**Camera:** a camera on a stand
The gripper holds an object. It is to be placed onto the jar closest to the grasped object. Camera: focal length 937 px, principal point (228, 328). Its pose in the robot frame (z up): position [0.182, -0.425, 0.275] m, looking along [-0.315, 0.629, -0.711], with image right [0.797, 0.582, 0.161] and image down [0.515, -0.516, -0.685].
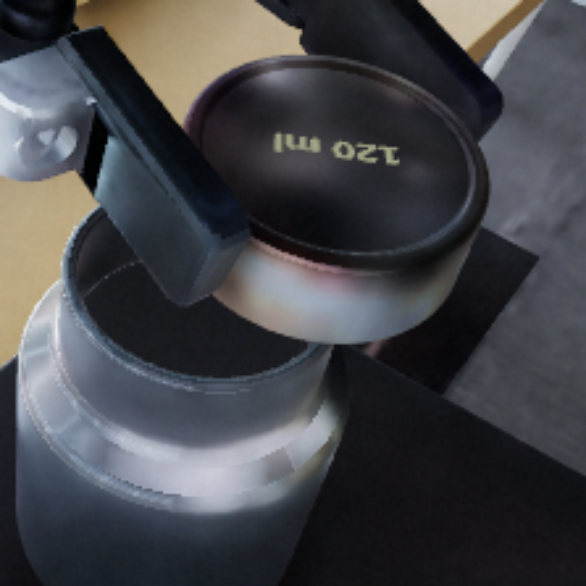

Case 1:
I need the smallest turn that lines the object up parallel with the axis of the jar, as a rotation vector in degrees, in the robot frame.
[-5, 0, 0]

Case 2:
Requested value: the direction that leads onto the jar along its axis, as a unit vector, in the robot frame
[0.00, 0.00, -1.00]

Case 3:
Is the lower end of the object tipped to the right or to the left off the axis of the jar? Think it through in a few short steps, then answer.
Lower end at (316, 227)
10 mm back along its center line: (328, 181)
If it were straight, that would be at (330, 178)
The difference has a component of 2.1 px to the left
At about 6.39 px/mm, that's 2.1 / 6.39 = 0.3 mm
Its back end leans asin(0.3 / 10) = 2° that way, so its lower end points to the right
Answer: right

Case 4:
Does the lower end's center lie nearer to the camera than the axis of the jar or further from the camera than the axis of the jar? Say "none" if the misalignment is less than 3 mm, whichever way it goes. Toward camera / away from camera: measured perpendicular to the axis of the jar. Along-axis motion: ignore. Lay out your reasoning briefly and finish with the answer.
Lower end at (316, 227), jar at (206, 270)
Gap along the axis ≈ 2.9 mm
Pushed straight on, it lands at (312, 240)
Its miss has a component of 54.2 px further from the camera
Scale that way ≈ 4.03 px/mm
Offset = 54.2 / 4.03 = 13.4 mm
Answer: further

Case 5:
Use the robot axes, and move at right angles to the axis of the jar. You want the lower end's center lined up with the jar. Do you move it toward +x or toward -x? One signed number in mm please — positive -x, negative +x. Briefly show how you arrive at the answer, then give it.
Move to the right ≈ -15.4 mm, along [0.90, 0.43, 0.00]
Move further from the camera ≈ -13.5 mm, along [-0.43, 0.90, 0.00]
x: -15.4 × 0.9 + -13.5 × -0.43 = -8.1 mm
Answer: +8.1

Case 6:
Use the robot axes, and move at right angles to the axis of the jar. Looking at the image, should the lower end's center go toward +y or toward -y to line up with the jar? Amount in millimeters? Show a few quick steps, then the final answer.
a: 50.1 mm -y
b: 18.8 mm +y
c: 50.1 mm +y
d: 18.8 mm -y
Move to the right ≈ -15.4 mm, along [0.90, 0.43, 0.00]
Move further from the camera ≈ -13.5 mm, along [-0.43, 0.90, 0.00]
y: -15.4 × 0.43 + -13.5 × 0.9 = -18.8 mm
Answer: d

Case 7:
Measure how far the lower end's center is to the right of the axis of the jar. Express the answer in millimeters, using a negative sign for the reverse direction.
+15.4

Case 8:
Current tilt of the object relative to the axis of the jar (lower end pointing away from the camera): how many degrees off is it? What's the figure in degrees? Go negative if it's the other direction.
+4

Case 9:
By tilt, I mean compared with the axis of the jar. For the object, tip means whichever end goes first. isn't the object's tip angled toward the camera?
no

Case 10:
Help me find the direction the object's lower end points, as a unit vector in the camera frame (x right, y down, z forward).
[-0.12, 0.64, 0.76]
